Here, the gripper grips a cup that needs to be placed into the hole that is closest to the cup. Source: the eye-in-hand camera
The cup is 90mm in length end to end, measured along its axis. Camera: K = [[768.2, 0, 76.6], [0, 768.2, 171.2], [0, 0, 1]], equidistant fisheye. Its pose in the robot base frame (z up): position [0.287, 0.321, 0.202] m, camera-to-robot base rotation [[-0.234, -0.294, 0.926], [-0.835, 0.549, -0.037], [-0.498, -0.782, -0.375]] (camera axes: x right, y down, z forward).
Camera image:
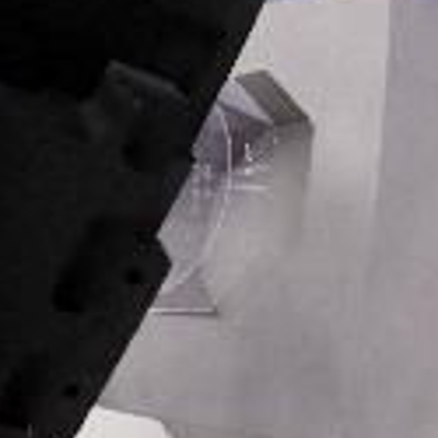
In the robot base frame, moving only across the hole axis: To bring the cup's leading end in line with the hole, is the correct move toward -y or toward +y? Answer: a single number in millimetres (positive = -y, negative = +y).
0.0
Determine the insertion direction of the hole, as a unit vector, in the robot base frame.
[0.19, -0.50, -0.85]
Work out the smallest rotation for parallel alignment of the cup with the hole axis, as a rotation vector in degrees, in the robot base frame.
[9, 2, 0]
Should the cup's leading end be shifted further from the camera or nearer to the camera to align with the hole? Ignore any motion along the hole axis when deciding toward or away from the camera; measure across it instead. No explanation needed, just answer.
further
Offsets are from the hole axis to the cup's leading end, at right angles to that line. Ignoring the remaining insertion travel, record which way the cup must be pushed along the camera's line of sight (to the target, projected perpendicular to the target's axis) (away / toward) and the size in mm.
Away, 9.4 mm
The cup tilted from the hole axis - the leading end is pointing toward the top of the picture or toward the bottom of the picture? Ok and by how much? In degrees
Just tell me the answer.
9 deg up
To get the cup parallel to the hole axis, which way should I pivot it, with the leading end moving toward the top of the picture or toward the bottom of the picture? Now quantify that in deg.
9 deg down
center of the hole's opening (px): x=209, y=192
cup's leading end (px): x=187, y=192
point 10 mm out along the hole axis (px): x=183, y=180
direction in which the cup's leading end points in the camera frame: [0.84, 0.19, 0.50]
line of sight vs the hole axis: 50 deg
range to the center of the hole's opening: 21.6 cm
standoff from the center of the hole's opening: 14.5 mm
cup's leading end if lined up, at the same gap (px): x=171, y=175
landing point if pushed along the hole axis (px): x=225, y=209
